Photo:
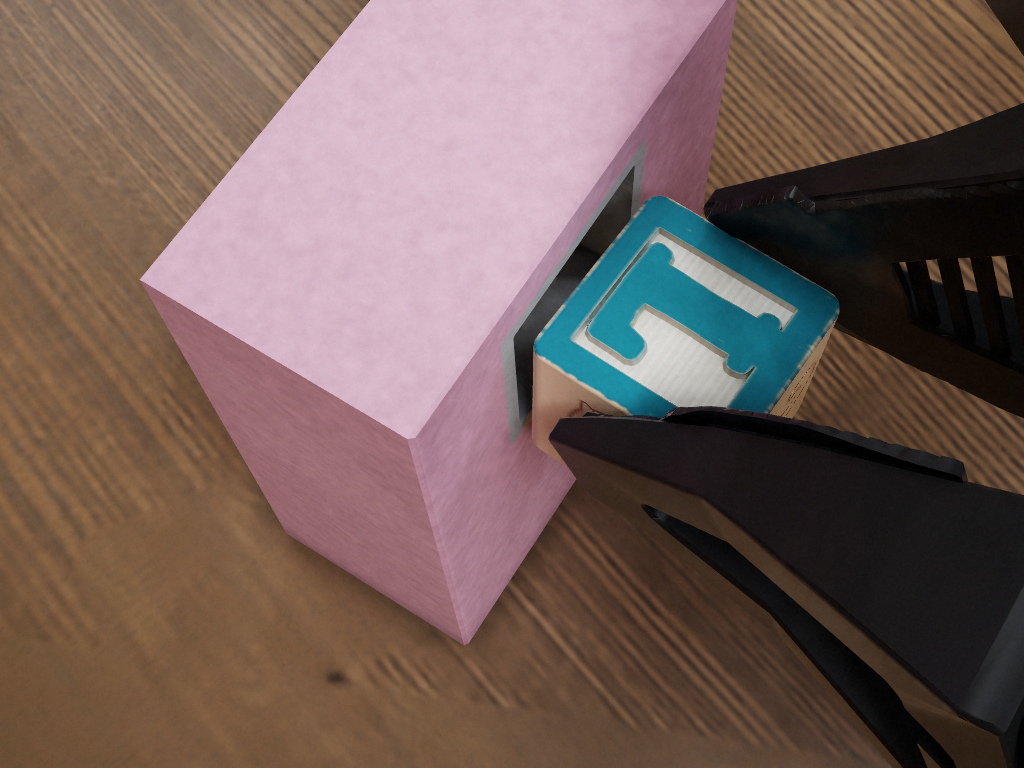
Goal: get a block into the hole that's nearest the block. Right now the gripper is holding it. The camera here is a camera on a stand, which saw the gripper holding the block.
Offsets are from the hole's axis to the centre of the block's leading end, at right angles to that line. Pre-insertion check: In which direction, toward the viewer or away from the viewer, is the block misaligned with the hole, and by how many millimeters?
Toward the viewer, 3.0 mm
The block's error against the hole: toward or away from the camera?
Toward
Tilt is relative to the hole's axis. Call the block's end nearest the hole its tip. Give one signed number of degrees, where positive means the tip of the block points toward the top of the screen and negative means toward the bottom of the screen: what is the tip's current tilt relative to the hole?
3
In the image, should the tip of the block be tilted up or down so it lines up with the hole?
down
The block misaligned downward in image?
Yes
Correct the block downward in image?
No
